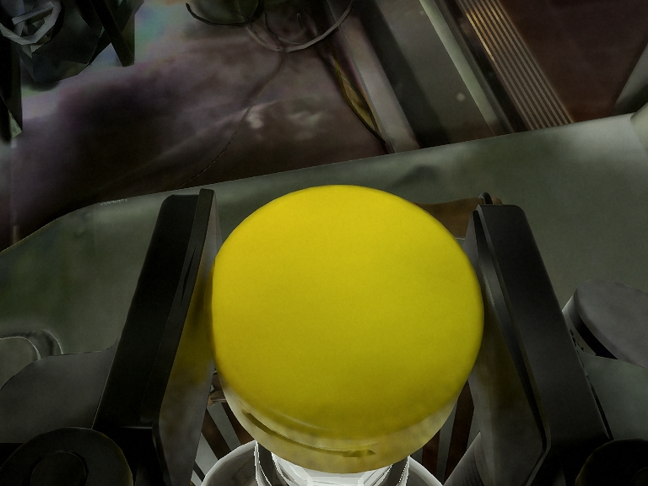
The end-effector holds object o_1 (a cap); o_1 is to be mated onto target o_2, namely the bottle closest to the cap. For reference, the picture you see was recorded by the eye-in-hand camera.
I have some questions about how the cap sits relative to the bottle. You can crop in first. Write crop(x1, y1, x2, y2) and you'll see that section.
crop(160, 106, 540, 486)
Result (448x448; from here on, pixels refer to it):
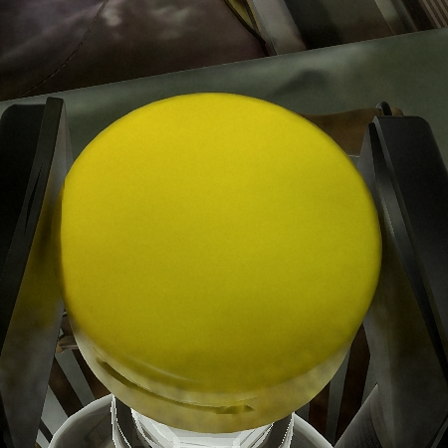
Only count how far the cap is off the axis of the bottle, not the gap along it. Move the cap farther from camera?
Yes
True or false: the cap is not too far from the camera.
True
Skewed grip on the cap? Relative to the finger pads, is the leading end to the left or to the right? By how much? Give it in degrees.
1° right
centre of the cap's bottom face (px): (212, 285)
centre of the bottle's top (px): (206, 367)
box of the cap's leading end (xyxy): [67, 161, 357, 433]
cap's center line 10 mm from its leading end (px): (215, 249)
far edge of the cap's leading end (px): (227, 161)
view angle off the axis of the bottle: 18°
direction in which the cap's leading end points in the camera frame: [-0.01, 0.52, 0.86]
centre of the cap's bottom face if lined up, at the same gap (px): (223, 228)
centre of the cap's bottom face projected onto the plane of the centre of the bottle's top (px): (198, 409)
